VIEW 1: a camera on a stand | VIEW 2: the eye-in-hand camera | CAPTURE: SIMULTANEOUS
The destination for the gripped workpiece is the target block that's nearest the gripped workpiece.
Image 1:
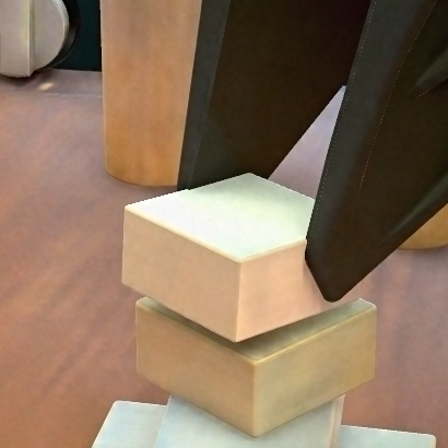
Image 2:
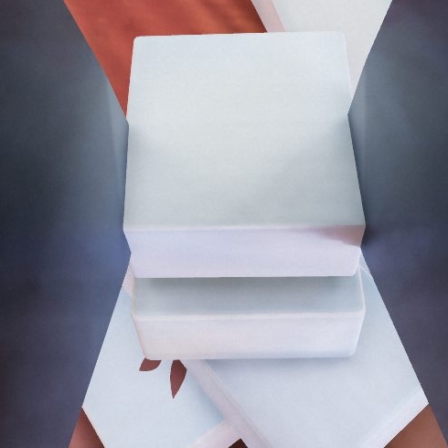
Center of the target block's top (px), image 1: (255, 302)
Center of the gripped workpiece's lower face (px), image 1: (239, 292)
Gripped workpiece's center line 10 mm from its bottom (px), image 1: (243, 238)
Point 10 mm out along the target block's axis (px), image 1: (256, 250)
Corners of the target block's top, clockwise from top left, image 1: (131, 300), (254, 249), (381, 304), (257, 363)
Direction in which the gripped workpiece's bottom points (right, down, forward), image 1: [-0.03, 0.94, 0.35]
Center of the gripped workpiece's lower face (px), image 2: (241, 178)
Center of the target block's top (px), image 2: (243, 215)
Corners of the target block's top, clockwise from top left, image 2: (141, 135), (339, 127), (369, 314), (128, 321)
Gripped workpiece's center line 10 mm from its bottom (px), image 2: (240, 140)
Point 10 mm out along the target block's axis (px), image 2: (242, 175)
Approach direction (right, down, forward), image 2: [0.06, 0.65, 0.76]
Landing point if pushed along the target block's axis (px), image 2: (242, 192)
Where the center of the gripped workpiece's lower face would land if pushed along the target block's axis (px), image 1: (239, 310)
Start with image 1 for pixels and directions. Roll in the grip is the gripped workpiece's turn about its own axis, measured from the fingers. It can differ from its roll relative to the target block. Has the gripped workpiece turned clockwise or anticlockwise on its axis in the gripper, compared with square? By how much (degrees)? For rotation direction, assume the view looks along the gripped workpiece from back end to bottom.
Clockwise, 1.8 degrees
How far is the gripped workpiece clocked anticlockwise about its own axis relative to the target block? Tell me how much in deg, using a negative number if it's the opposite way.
-1.4
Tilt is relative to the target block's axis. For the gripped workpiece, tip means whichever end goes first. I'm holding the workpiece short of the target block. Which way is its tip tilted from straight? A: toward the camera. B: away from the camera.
A
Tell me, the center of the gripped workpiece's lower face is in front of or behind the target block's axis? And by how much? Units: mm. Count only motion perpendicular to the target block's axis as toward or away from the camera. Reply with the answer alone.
In front, 2.9 mm
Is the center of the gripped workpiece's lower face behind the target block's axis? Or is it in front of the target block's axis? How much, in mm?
In front, 2.9 mm
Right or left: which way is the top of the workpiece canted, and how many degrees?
Right, 3.2 degrees
